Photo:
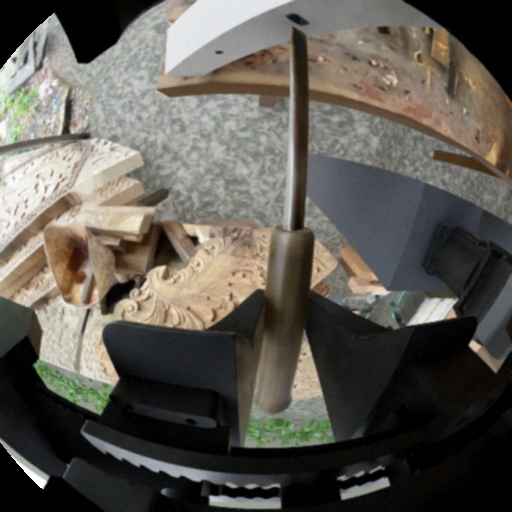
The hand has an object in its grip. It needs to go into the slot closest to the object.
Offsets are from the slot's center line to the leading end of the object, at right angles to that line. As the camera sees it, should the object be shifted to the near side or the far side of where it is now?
the far side

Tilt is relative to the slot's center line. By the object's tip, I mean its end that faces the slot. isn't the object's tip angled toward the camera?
no

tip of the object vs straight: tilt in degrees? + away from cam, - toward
+8.6°

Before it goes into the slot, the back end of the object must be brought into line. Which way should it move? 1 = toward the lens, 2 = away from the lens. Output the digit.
2
